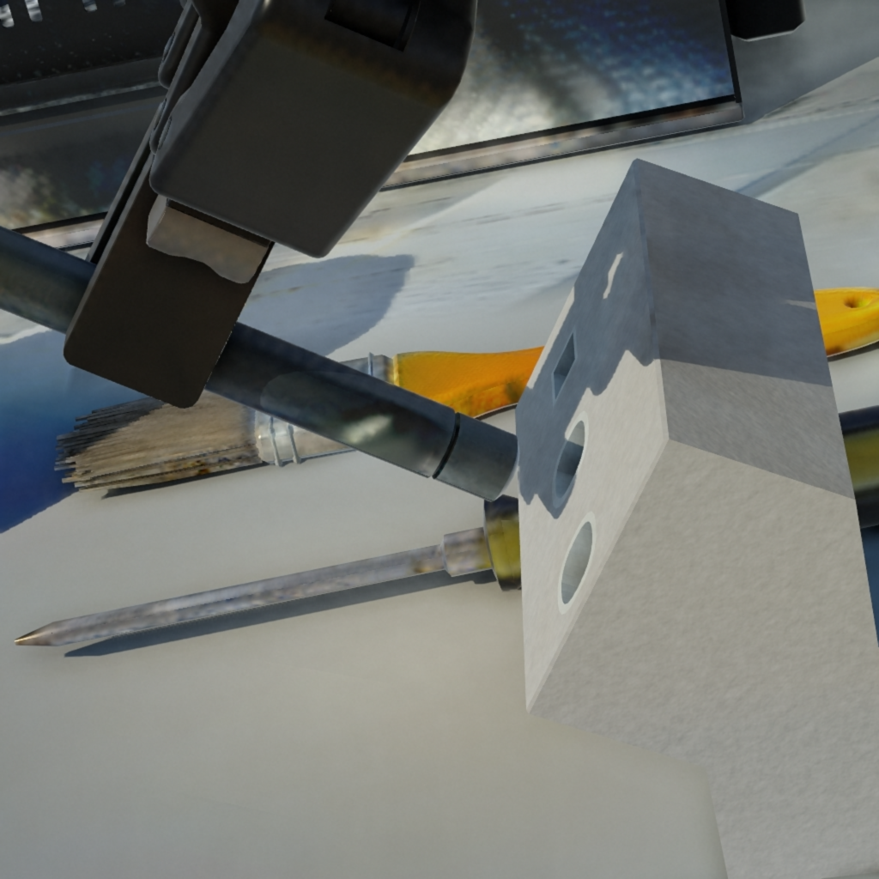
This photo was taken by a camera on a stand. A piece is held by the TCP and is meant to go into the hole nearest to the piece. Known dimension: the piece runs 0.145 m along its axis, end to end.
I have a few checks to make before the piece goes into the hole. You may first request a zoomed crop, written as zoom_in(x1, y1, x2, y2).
zoom_in(290, 290, 670, 670)
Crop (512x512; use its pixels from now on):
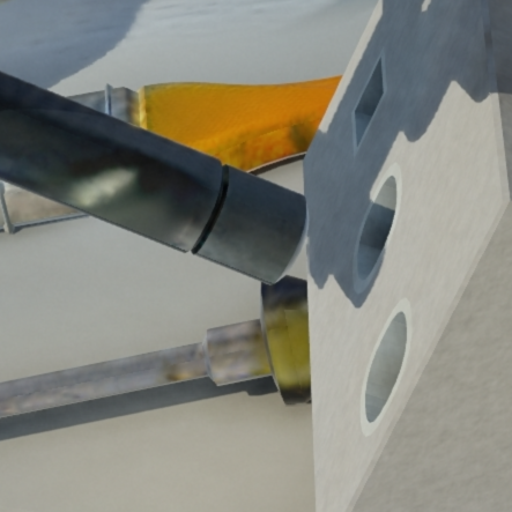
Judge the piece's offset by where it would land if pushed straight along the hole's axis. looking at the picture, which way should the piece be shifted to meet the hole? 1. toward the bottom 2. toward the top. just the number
2
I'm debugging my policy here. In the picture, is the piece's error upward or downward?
Downward
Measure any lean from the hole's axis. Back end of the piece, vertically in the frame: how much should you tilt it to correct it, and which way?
3.9°, down
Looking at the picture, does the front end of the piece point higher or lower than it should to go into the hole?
lower
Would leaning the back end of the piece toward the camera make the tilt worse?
Yes
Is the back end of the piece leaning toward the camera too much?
Yes
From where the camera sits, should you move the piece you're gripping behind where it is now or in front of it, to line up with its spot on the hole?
Behind
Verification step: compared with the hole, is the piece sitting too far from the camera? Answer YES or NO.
NO
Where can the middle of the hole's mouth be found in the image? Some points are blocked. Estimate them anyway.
(376, 228)
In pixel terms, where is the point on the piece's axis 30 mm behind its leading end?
(64, 151)
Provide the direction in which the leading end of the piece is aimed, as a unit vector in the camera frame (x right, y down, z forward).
[0.90, 0.36, 0.23]
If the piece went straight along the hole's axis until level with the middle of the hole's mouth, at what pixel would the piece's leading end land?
(380, 270)
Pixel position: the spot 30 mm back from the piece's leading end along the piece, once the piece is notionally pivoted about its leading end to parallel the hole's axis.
(56, 167)
